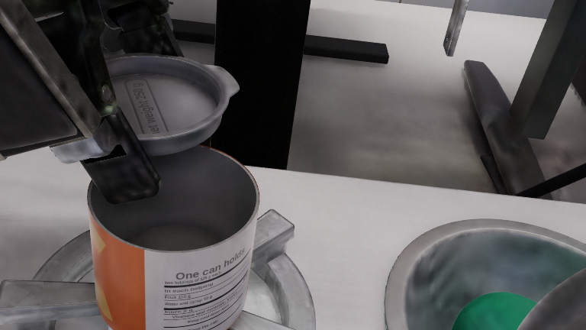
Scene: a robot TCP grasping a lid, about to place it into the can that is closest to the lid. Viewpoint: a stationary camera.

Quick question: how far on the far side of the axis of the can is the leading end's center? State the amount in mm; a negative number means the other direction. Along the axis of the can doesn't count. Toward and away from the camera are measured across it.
33.2
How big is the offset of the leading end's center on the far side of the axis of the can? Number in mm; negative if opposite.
33.2
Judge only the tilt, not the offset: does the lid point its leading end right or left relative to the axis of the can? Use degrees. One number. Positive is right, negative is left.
2
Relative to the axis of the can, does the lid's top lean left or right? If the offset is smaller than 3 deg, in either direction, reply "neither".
neither
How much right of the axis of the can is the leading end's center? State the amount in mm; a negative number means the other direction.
-11.2
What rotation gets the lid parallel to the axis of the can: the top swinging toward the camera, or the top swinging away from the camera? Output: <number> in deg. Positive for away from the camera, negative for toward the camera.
-1
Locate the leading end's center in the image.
(146, 111)
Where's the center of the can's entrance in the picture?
(175, 192)
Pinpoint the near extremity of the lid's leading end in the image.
(145, 156)
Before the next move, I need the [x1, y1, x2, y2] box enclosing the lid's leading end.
[68, 75, 221, 156]
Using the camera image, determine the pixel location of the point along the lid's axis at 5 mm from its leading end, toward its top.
(146, 101)
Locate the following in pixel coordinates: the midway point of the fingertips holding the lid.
(166, 150)
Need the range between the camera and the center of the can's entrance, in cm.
24.0 cm
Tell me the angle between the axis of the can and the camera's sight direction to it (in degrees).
49
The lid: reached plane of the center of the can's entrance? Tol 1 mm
No
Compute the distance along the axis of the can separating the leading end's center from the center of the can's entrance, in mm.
14.4
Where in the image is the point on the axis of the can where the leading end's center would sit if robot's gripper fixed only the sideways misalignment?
(176, 162)
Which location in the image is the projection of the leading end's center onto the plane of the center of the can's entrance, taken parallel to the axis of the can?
(147, 140)
